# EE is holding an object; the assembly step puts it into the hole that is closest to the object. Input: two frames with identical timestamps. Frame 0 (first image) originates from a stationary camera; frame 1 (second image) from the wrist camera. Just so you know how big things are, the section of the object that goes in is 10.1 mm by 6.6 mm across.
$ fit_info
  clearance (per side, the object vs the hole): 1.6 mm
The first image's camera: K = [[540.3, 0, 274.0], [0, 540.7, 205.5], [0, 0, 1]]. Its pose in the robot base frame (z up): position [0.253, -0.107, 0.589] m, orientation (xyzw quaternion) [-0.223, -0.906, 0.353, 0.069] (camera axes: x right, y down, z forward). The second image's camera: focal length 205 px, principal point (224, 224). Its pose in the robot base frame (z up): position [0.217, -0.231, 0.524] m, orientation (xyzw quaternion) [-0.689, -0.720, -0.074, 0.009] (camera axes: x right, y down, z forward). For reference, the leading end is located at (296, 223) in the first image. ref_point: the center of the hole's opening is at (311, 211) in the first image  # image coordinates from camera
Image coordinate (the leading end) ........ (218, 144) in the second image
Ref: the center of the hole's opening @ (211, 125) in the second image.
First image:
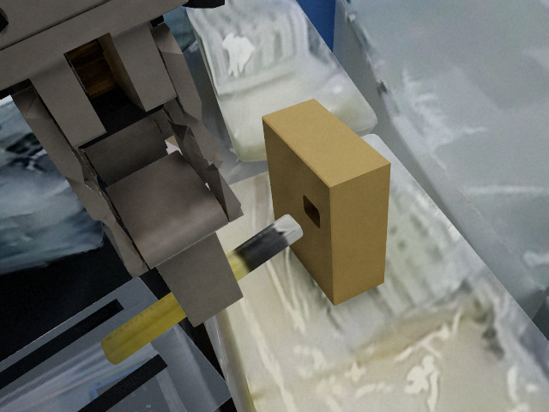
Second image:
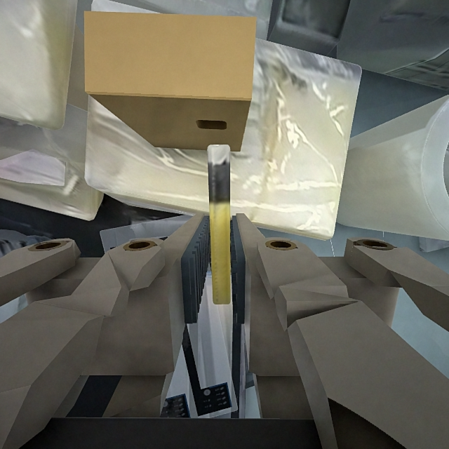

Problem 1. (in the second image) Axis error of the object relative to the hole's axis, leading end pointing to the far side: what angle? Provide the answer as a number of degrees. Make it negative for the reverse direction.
-13
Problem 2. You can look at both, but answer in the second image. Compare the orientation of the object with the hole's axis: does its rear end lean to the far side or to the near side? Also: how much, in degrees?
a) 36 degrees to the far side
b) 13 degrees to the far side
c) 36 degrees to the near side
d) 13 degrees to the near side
b
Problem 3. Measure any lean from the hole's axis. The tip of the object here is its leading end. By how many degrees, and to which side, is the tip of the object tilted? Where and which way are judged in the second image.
4° to the left
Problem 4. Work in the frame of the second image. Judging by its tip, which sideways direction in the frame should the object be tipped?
Right
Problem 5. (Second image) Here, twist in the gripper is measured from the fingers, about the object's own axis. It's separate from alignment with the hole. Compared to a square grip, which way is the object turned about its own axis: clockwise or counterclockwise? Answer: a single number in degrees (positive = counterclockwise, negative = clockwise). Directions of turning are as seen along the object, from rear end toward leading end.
0
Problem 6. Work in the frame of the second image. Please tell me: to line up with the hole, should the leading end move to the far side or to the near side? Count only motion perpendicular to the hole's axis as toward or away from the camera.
Far side
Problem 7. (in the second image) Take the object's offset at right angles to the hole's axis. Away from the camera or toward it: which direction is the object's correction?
Away from the camera.
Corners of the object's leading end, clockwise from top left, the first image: (287, 211), (301, 225), (305, 236), (292, 221)
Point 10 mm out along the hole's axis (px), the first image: (288, 220)
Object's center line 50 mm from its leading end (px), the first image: (185, 299)
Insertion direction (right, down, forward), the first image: [0.89, -0.36, 0.28]
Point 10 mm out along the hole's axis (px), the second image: (210, 148)
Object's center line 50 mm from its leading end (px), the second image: (220, 248)
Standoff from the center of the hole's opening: 8.5 mm
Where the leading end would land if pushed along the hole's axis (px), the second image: (219, 124)
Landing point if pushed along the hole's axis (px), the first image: (316, 215)
